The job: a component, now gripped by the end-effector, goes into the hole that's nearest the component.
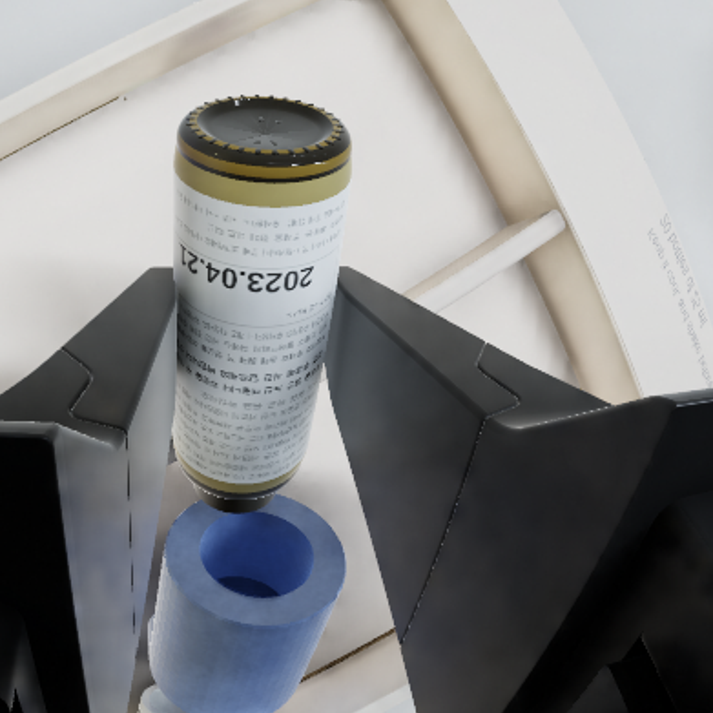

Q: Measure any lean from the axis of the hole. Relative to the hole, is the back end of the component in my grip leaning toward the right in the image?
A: No
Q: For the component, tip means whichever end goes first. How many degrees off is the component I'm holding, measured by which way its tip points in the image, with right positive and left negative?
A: 3°
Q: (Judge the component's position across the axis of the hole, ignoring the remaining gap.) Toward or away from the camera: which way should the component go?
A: Away from the camera
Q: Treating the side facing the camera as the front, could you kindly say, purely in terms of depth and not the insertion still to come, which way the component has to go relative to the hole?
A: Toward the back
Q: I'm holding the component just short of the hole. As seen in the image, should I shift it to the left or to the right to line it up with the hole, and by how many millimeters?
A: To the right, 8 mm
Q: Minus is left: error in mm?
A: -8 mm
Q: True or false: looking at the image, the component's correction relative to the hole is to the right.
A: True
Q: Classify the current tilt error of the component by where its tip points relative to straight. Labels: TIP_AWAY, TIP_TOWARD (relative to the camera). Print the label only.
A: TIP_AWAY
